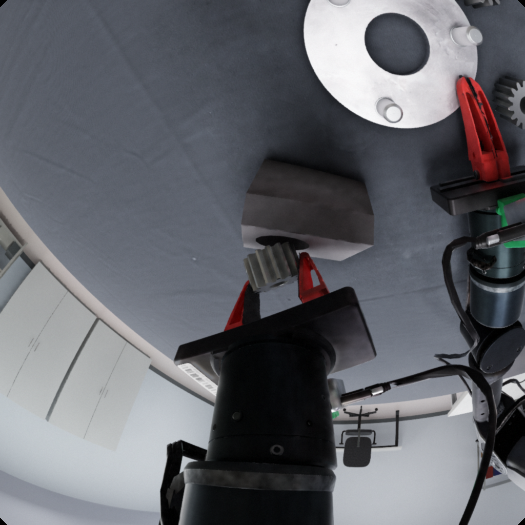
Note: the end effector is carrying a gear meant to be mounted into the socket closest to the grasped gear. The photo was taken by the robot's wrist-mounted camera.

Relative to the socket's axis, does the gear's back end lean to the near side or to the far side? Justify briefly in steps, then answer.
If it were straight, the gear would be seen about 79° from end-on
It's seen about 73° from end-on
Its back end leans 79 - 73 = 6° to the near side, so its leading end points to the far side
Final answer: Near side
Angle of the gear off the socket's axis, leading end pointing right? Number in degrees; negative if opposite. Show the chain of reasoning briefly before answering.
Leading end at (268, 253)
20 mm back along its center line: (276, 277)
If it were straight, that would be at (265, 278)
The difference has a component of 11.1 px right
At about 1.29 px/mm, that's 11.1 / 1.29 = 8.6 mm
Its back end leans asin(8.6 / 20) = 25° that way, so its leading end points left
Final answer: -25
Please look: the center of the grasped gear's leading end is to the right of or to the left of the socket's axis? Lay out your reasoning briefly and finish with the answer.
Leading end at (268, 253), socket at (282, 243)
Gap along the axis ≈ 9.4 mm
Pushed straight in, it lands at (269, 242)
Its miss has a component of 12.5 px left
Scale that way ≈ 1.26 px/mm
Offset = 12.5 / 1.26 = 9.9 mm
Final answer: Left
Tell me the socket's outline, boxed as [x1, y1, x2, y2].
[255, 235, 309, 250]
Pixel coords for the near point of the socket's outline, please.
(284, 236)
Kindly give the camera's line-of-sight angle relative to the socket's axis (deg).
76°
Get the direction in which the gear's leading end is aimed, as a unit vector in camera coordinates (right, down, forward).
[-0.31, -0.91, 0.26]
